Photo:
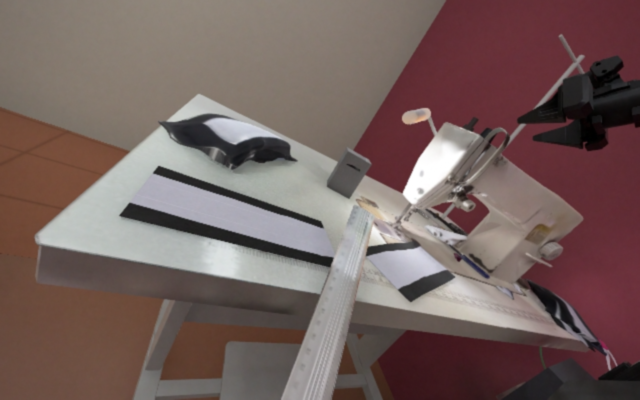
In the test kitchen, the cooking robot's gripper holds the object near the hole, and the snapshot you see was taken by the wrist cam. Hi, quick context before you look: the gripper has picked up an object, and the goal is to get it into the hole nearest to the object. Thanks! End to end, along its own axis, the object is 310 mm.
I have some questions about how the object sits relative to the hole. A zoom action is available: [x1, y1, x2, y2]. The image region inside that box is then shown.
[320, 140, 450, 270]
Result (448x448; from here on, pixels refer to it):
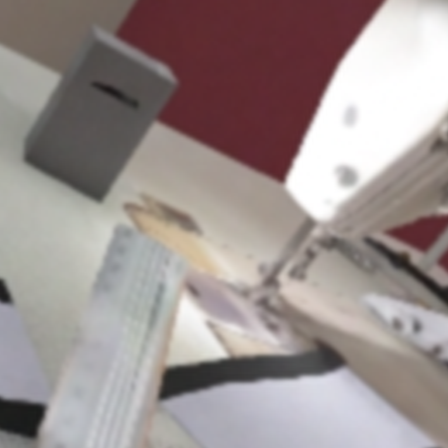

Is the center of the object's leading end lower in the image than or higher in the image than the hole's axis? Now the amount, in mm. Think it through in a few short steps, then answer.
Leading end at (154, 241), hole at (115, 93)
Gap along the axis ≈ 203.3 mm
Pushed straight in, it lands at (112, 98)
Its miss has a component of 5.7 px toward the bottom of the picture
Scale that way ≈ 1.69 px/mm
Offset = 5.7 / 1.69 = 3.4 mm
Final answer: 3.4 mm lower

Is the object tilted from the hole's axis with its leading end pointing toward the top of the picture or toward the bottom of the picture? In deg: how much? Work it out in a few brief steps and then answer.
Leading end at (154, 241)
50 mm back along its center line: (125, 336)
If it were straight, that would be at (173, 309)
The difference has a component of 33.2 px toward the bottom of the picture
At about 2.9 px/mm, that's 33.2 / 2.9 = 11.4 mm
Its rear end leans asin(11.4 / 50) = 13° that way, so its leading end points toward the top of the picture
Final answer: 13 degrees up

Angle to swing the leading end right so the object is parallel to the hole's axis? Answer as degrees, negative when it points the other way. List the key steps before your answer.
Leading end at (154, 241)
50 mm back along its center line: (125, 336)
If it were straight, that would be at (173, 309)
The difference has a component of 44.9 px left
At about 3.32 px/mm, that's 44.9 / 3.32 = 13.5 mm
Its rear end leans asin(13.5 / 50) = 16° that way, so its leading end points right
Final answer: -16

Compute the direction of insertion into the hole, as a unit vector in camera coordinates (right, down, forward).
[0.05, -0.37, 0.93]

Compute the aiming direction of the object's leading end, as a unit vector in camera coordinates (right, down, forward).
[0.32, -0.55, 0.77]
